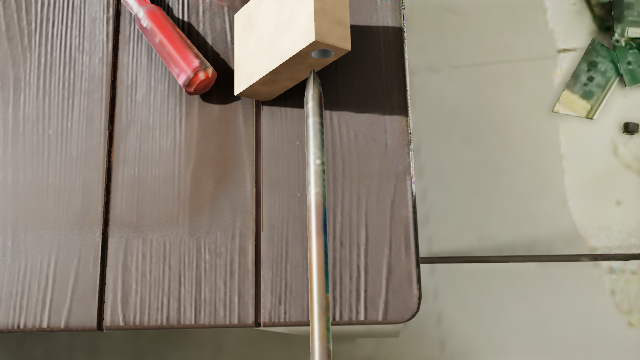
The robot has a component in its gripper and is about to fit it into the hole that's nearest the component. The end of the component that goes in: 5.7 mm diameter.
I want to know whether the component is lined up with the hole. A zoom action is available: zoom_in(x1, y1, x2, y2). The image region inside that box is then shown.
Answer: zoom_in(230, 20, 380, 170)
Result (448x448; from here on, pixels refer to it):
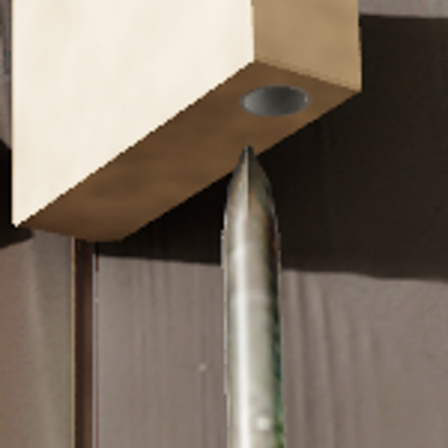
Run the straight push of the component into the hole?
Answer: Not yet. Tilt the component's tail end 4° away from the camera, pivoting on its leading end. Move the component 3.0 mm right and 1.7 mm away from the camera. Then slide it straight in.
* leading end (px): [247, 147]
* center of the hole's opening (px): [275, 101]
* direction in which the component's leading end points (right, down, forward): [-0.03, -0.95, 0.30]
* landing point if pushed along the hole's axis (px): [246, 95]
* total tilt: 4°
